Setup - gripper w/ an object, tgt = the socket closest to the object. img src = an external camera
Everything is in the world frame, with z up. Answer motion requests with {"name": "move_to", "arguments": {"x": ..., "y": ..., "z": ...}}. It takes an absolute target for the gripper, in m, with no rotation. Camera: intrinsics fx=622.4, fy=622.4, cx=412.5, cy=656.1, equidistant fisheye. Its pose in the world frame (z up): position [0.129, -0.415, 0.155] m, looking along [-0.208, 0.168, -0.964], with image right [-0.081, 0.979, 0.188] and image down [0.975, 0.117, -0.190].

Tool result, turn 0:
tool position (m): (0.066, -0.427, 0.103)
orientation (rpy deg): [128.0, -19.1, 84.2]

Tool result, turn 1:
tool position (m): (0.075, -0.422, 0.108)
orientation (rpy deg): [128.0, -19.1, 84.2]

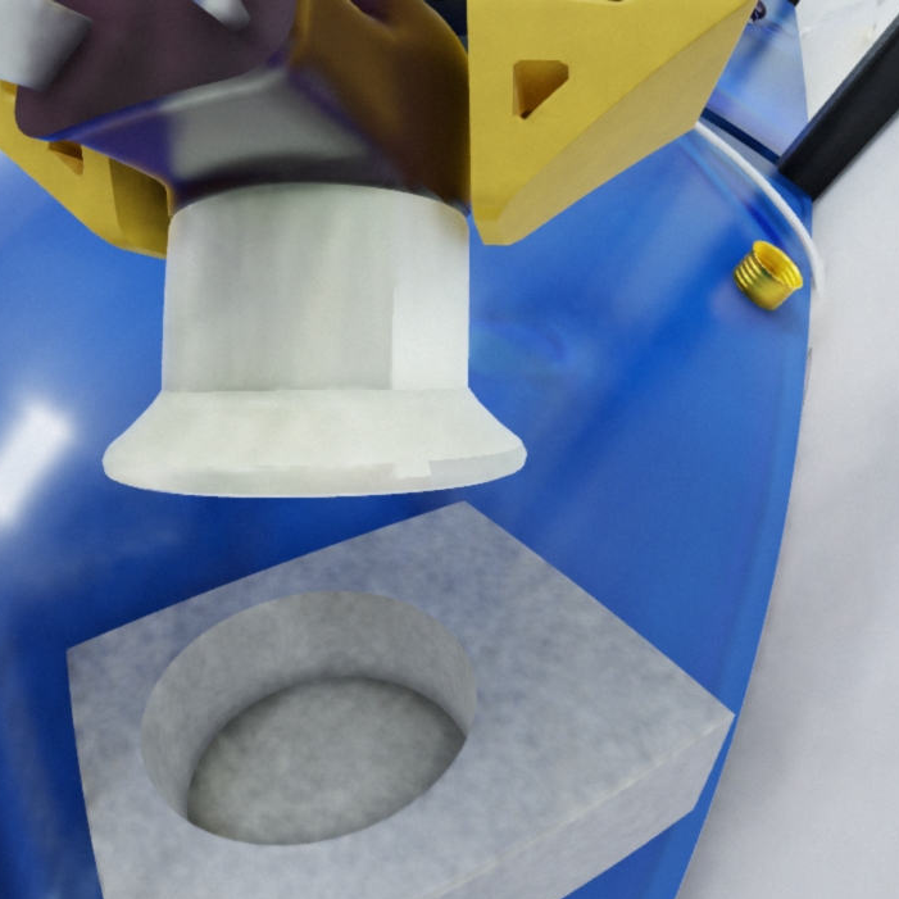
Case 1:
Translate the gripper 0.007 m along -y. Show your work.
Now at (0.075, -0.422, 0.108)
Move by (0.000, -0.007, 0.000)
x: 0.075 + 0.000 = 0.075
y: -0.422 - 0.007 = -0.429
z: 0.108 + 0.000 = 0.108
=> {"name": "move_to", "arguments": {"x": 0.075, "y": -0.429, "z": 0.108}}
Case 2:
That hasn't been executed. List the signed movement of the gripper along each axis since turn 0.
(0.009, 0.005, 0.005)
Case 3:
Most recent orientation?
[128.0, -19.1, 84.2]
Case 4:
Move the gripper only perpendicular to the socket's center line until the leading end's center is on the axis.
{"name": "move_to", "arguments": {"x": 0.081, "y": -0.429, "z": 0.110}}
